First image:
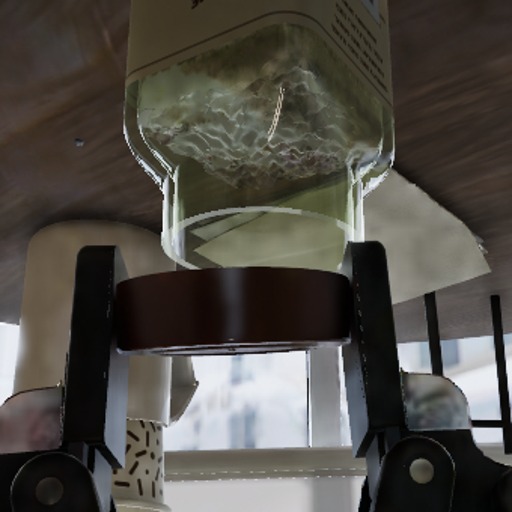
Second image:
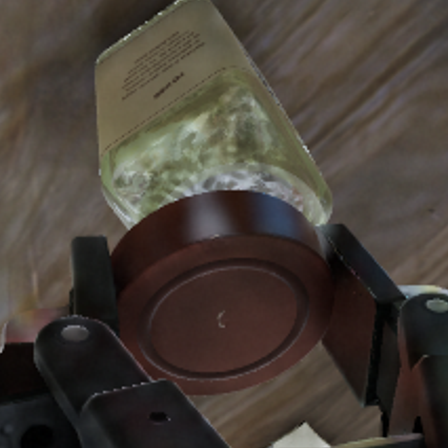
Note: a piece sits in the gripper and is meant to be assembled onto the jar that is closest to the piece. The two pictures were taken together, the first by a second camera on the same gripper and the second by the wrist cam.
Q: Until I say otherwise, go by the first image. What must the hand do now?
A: Tilt the piece's back end 3° left and 11° towards the camera, pivoting on its leading end. Shift the piece 5.7 mm right and 3.2 mm towards the camera. Then guide it straight on.
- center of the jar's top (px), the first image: (264, 248)
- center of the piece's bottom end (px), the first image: (234, 285)
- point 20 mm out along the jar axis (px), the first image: (263, 350)
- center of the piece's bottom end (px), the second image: (213, 278)
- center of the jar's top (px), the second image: (237, 246)
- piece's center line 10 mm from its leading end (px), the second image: (222, 314)
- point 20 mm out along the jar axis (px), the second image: (254, 303)
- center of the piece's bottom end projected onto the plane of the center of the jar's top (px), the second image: (208, 261)
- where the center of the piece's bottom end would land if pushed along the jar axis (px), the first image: (234, 254)
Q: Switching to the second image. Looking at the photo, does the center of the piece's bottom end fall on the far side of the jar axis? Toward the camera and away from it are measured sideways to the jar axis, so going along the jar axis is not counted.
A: yes
